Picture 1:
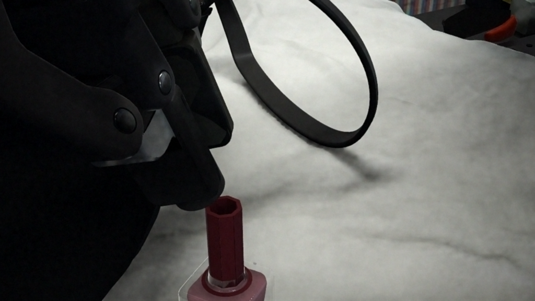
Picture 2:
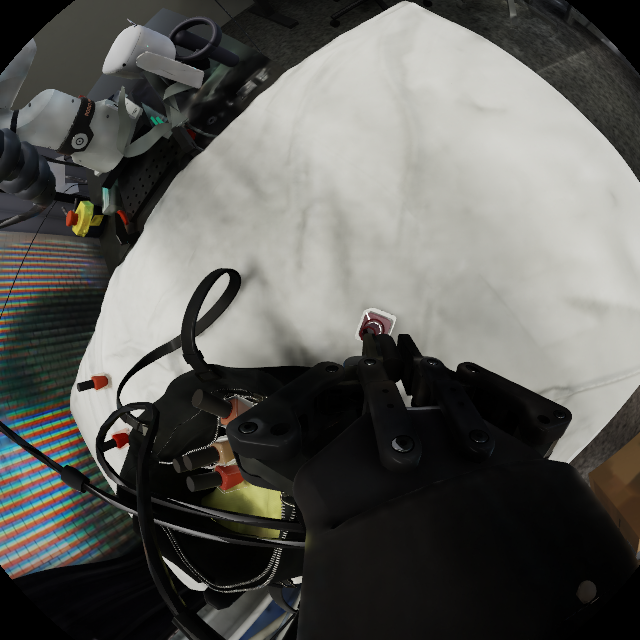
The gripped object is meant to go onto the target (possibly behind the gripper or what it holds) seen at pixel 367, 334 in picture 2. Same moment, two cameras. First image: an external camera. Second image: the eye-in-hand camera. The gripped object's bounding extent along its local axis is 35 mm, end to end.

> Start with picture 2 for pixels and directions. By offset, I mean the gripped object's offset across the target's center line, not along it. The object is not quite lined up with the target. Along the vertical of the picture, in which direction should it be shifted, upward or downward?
Upward
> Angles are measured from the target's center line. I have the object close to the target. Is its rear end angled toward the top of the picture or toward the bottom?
Bottom
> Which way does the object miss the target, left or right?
right
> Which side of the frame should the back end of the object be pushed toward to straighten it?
Left
